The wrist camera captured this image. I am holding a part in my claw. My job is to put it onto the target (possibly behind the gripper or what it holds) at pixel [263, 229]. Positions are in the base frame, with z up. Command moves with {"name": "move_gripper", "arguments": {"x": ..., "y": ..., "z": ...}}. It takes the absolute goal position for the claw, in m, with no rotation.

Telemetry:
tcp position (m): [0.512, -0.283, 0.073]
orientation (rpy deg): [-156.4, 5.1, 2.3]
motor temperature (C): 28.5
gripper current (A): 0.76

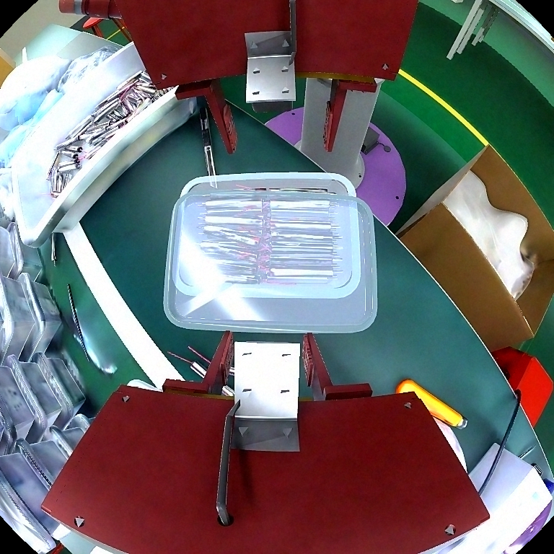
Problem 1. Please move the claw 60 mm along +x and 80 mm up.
{"name": "move_gripper", "arguments": {"x": 0.572, "y": -0.283, "z": 0.153}}
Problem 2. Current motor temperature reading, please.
28.5 C
